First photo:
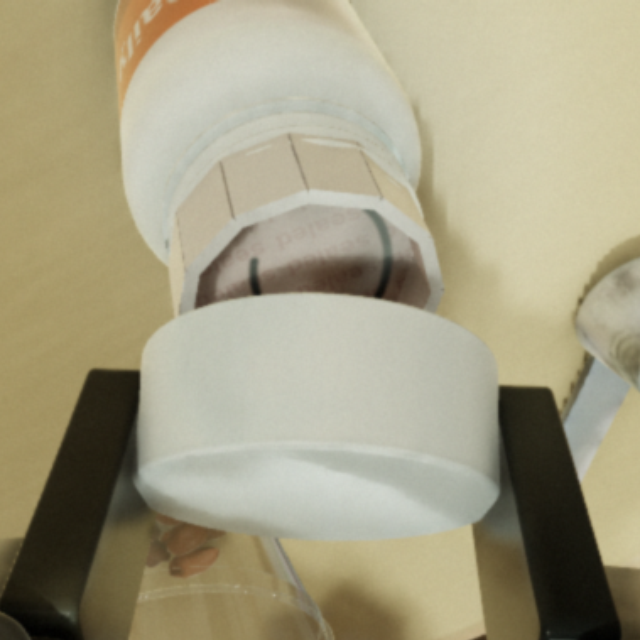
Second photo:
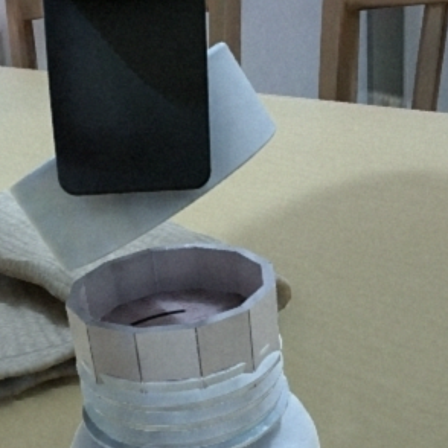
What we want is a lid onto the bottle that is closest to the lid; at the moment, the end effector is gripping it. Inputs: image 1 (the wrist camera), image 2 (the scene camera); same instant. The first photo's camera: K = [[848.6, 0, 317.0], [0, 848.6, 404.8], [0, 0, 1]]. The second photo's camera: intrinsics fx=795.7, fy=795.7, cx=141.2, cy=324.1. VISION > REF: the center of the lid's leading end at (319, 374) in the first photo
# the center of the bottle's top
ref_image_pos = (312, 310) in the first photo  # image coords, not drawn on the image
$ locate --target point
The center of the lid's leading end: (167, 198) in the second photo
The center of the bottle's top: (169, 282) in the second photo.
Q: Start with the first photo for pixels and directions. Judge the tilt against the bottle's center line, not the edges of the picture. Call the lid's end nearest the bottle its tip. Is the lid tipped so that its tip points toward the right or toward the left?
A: Its tip points toward the right.

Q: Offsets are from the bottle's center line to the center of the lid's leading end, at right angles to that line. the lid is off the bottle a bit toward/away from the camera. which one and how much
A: toward, 2.2 mm

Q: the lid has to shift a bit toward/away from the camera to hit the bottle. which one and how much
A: away, 2.2 mm

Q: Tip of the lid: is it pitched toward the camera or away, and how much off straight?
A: Toward, 21°

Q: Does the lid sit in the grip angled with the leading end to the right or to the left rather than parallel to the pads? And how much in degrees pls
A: 0°
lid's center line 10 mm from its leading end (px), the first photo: (316, 450)
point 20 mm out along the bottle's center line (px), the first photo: (343, 410)
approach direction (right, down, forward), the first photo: [-0.19, -0.70, 0.69]
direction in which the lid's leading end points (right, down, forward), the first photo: [0.04, -0.94, 0.35]
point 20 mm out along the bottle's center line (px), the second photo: (155, 175)
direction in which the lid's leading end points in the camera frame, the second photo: [0.55, 0.80, 0.24]
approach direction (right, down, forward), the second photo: [0.14, 0.88, 0.45]
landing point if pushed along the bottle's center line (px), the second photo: (177, 276)
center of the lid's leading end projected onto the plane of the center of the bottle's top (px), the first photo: (298, 301)
